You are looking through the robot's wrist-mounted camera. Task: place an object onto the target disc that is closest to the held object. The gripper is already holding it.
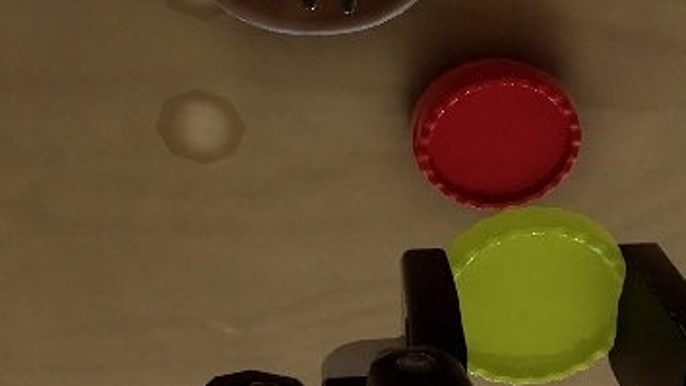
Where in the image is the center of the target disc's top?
[499, 147]
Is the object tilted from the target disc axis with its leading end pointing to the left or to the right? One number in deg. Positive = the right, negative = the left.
-2
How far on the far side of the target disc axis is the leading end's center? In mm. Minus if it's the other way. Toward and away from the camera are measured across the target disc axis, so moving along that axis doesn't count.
-4
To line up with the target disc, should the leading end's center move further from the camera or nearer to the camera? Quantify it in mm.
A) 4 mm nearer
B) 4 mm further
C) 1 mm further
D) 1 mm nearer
B
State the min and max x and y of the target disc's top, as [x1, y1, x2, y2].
[418, 77, 581, 210]
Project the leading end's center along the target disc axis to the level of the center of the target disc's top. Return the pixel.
[500, 131]
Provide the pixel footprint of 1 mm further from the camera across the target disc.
4.1
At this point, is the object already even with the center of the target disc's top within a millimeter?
no
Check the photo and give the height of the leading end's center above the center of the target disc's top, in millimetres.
45 mm
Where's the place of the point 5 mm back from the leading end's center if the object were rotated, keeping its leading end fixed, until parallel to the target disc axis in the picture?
[531, 309]
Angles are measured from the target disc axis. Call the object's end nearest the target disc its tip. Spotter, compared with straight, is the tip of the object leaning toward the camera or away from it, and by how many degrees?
Away from the camera, 6°
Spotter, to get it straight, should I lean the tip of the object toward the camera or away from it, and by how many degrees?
Toward the camera, 6°
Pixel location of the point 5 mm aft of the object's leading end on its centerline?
[532, 306]
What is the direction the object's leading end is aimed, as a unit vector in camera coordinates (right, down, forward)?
[-0.01, -0.58, 0.82]
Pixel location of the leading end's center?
[527, 288]
